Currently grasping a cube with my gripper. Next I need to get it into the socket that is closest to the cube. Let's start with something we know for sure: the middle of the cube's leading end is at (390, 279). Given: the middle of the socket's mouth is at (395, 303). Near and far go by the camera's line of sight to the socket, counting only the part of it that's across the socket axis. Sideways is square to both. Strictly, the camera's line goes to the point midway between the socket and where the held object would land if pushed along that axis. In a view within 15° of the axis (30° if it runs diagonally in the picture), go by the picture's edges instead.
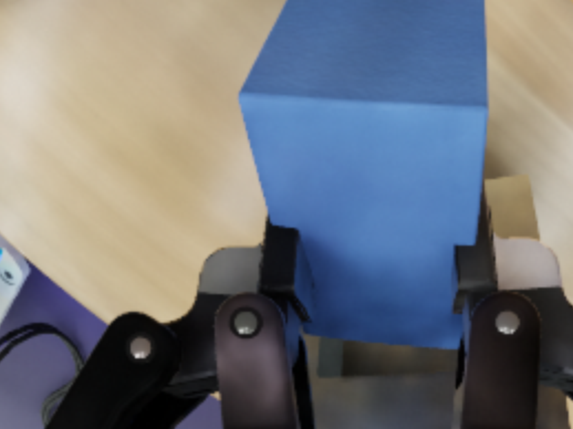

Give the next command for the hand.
Swing the cube's tail end 10.1° left, pivoting on its leading end. Twist it 5.8° counterclockwise, as seen from its tail end. Move the cube 2.3 mm away from the camera. Then slide it straight in.
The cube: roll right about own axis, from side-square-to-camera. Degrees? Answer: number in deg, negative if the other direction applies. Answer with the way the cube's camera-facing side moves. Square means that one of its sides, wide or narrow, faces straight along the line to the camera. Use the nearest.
-10.1
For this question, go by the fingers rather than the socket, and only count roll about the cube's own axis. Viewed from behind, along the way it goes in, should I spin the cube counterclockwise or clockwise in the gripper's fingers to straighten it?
counterclockwise
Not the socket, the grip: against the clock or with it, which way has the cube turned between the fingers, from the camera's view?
with
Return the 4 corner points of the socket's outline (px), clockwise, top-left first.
(327, 244), (466, 230), (478, 368), (316, 378)
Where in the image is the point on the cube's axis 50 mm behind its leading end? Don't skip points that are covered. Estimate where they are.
(381, 138)
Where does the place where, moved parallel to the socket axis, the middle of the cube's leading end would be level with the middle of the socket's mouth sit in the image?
(403, 307)
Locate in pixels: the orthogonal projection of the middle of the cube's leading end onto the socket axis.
(382, 274)
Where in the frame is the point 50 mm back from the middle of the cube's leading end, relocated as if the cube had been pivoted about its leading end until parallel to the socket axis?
(338, 155)
